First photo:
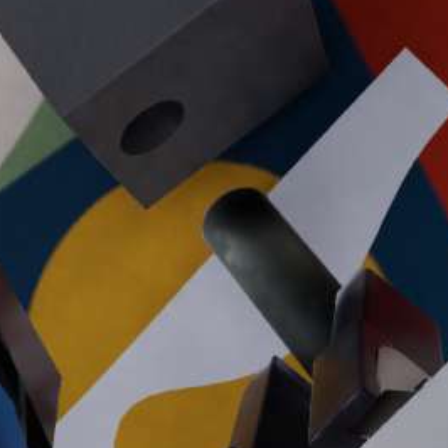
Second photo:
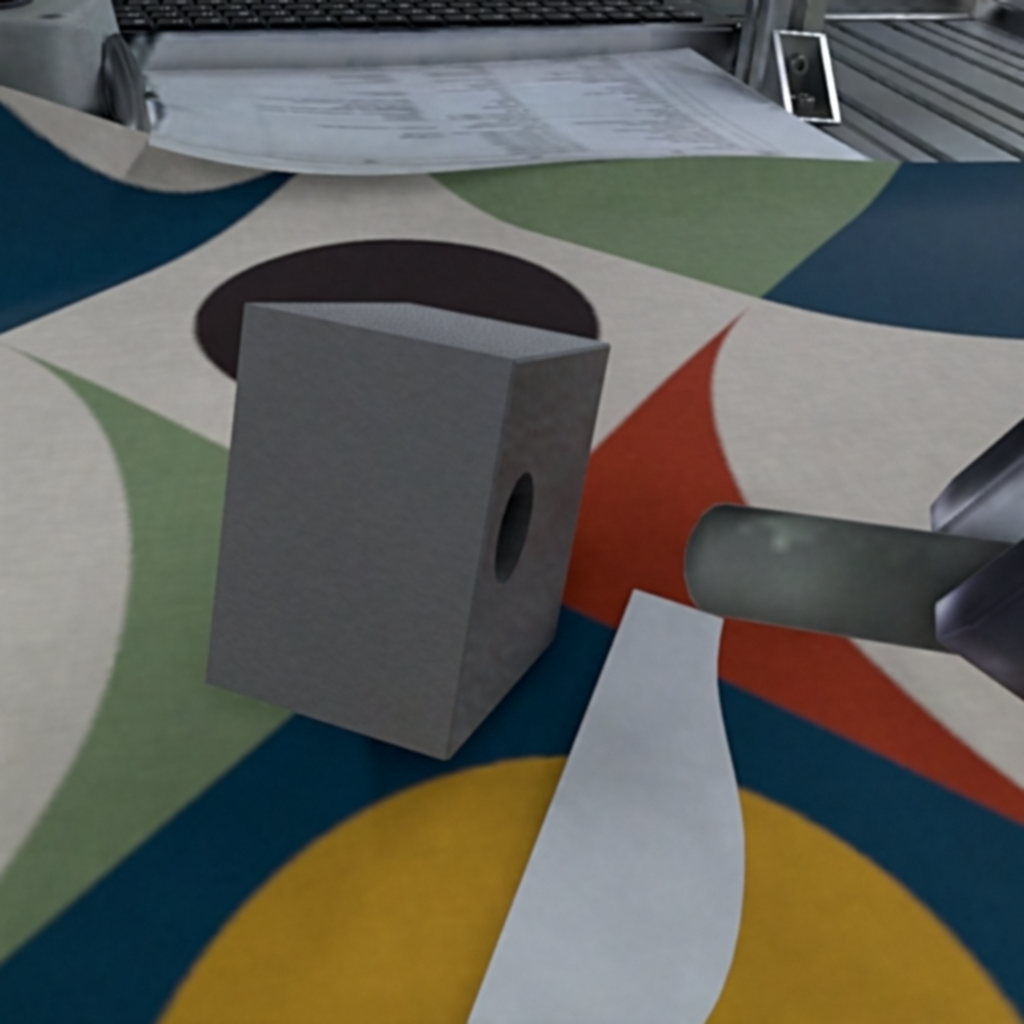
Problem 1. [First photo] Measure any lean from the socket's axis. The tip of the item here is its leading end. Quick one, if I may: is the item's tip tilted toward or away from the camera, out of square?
Away
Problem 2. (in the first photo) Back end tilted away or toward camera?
toward
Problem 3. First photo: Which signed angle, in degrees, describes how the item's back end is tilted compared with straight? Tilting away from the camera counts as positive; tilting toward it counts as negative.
-5°
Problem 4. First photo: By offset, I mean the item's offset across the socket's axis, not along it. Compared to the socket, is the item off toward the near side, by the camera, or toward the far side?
Toward the near side, 1.9 mm.
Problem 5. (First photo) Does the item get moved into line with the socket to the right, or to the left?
left
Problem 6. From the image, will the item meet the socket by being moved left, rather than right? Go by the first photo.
Yes
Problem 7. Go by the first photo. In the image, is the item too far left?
No
